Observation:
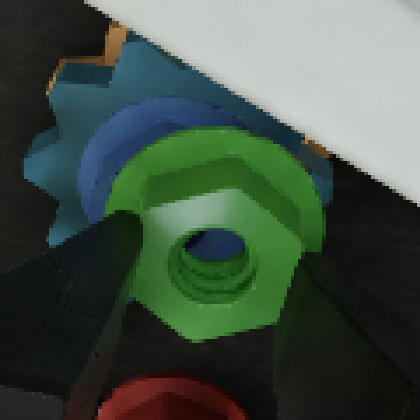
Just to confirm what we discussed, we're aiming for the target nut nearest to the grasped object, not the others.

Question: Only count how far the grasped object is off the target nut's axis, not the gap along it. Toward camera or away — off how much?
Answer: 5 mm toward the camera.

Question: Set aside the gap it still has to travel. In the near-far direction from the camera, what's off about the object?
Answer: It's too near the camera.

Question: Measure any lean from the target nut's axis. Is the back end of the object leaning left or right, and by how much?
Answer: Right, 3°

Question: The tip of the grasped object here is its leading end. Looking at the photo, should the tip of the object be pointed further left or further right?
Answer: It should be pointed further right.
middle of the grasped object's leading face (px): [213, 223]
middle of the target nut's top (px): [168, 222]
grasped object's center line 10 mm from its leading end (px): [213, 258]
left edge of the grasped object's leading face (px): [104, 208]
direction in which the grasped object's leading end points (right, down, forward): [0.02, -0.37, 0.93]
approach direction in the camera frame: [0.08, -0.37, 0.92]
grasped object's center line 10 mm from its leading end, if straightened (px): [209, 259]
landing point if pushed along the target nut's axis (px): [216, 202]
